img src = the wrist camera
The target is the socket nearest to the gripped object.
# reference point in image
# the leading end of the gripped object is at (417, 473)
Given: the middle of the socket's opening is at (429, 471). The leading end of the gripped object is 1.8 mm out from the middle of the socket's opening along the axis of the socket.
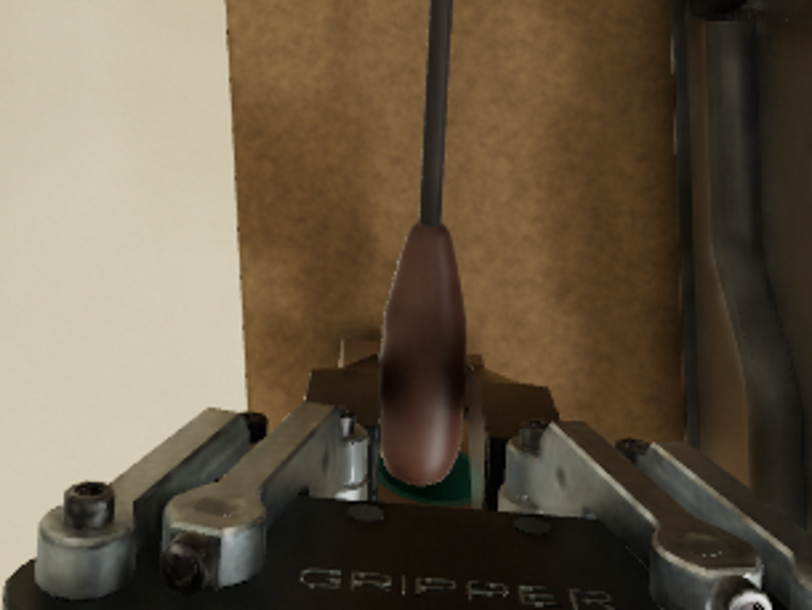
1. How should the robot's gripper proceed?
Tilt the gripped object's tail end 5° right, pivoting on its leading end. Shift the gripped object 2.5 mm right and 5.1 mm farther from the camera. Then guide it straight in.
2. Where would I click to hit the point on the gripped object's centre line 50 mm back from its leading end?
(429, 232)
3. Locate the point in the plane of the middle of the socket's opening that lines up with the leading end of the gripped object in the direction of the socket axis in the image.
(416, 481)
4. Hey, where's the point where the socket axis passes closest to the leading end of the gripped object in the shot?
(430, 463)
